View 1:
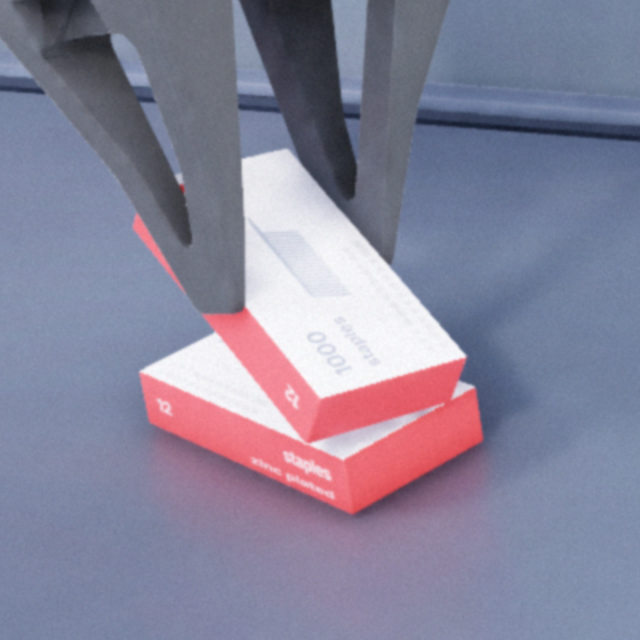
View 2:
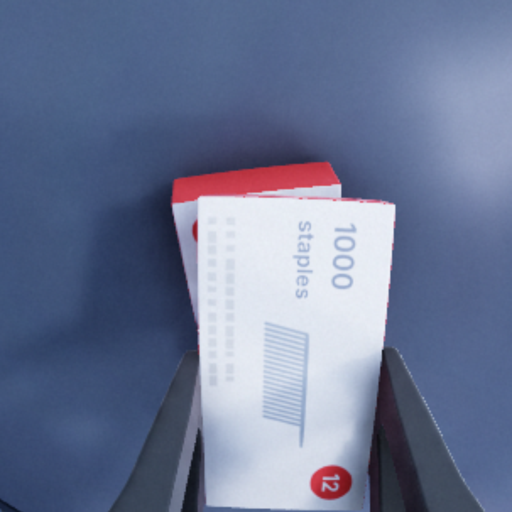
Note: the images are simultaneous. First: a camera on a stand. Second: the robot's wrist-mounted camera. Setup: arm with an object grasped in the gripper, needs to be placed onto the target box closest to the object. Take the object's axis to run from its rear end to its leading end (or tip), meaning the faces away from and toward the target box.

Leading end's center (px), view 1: (289, 314)
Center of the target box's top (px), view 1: (303, 377)
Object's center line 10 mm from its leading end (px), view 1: (300, 277)
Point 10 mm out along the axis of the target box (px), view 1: (295, 335)
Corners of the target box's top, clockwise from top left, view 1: (135, 369), (267, 302), (478, 386), (342, 461)
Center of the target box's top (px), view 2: (267, 314)
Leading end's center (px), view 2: (289, 350)
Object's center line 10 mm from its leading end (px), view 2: (289, 367)
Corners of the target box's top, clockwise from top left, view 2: (169, 202), (343, 182), (335, 392), (213, 409)
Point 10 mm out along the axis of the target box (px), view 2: (272, 341)
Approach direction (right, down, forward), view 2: [-0.15, -0.72, 0.68]
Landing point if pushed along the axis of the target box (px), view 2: (278, 302)
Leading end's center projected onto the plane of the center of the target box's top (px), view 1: (301, 387)

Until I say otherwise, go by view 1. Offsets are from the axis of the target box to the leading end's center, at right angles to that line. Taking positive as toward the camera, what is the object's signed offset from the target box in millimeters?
+4.4 mm

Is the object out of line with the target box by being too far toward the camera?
Yes

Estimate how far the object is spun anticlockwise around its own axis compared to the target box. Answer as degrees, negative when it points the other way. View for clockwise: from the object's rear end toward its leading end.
-6.3

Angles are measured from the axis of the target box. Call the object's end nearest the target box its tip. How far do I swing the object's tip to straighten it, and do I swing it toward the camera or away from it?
17.3°, toward the camera

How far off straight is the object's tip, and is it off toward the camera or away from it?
17.3°, away from the camera

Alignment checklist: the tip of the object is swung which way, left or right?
left
